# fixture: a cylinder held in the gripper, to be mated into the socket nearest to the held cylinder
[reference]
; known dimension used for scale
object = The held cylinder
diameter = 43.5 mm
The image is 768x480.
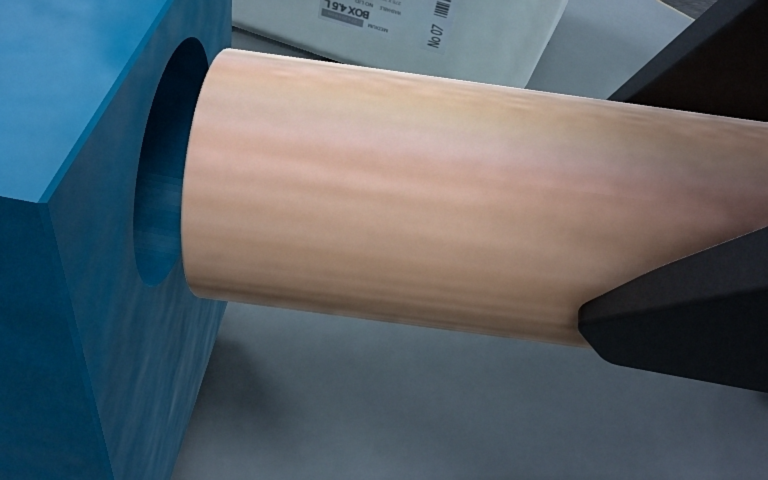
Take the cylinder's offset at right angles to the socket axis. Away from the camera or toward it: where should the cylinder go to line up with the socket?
Away from it
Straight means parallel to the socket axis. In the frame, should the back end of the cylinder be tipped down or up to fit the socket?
down
